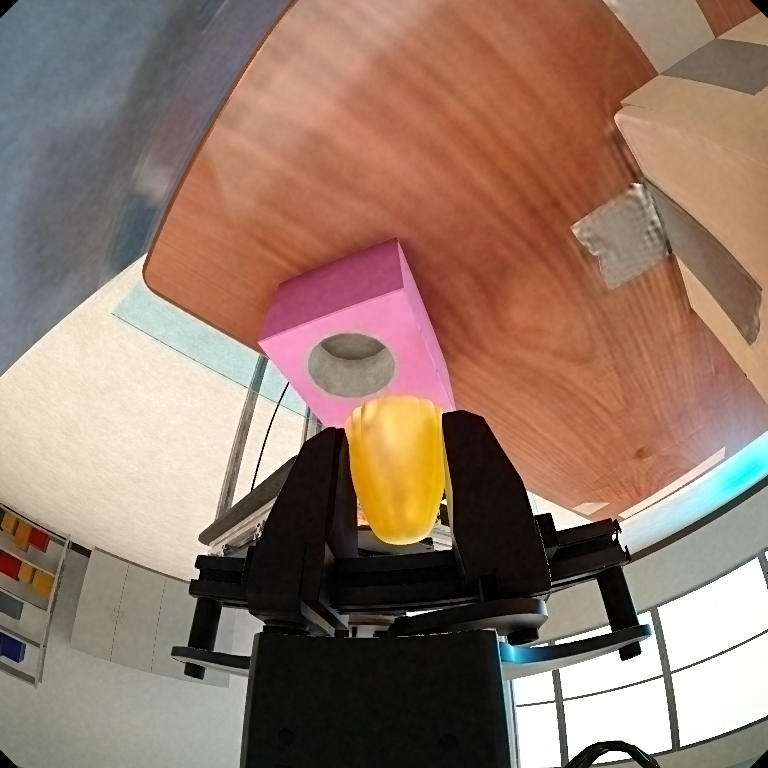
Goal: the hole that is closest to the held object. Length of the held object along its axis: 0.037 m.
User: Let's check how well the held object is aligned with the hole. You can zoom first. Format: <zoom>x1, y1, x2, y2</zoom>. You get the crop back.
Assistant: <zoom>220, 270, 550, 600</zoom>
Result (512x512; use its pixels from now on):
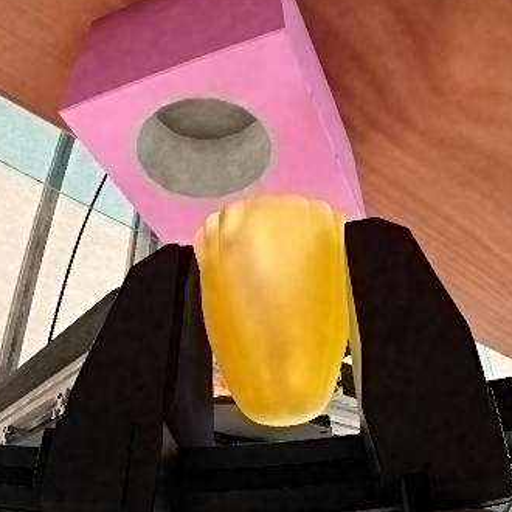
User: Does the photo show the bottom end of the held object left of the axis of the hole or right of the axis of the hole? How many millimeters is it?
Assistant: right, 15 mm
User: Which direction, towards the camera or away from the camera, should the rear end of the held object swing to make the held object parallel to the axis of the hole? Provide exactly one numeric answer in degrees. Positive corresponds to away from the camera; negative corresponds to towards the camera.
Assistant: -5.1
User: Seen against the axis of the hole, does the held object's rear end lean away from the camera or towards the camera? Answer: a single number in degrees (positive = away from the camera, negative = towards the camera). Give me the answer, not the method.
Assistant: +5.1
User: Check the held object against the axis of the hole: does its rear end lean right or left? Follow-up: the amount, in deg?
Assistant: right, 1.2°
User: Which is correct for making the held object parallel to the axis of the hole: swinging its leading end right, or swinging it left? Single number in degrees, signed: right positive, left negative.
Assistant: +1.2
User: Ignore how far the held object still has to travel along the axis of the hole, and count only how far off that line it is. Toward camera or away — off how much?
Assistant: 3 mm toward the camera.
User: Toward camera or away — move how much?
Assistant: 3 mm away from the camera.
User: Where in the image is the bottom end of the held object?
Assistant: [271, 238]
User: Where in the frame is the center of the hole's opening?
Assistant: [202, 152]
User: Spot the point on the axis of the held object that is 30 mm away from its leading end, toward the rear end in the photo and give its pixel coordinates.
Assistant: [281, 383]
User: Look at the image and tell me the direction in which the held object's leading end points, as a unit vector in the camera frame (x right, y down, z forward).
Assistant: [-0.04, -0.77, 0.63]
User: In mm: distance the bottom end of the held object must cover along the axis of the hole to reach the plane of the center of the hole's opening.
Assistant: 29 mm
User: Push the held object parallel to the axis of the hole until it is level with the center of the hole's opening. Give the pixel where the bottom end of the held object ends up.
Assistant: [265, 141]
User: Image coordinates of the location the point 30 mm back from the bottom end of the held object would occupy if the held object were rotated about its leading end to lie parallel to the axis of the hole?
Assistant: [279, 378]
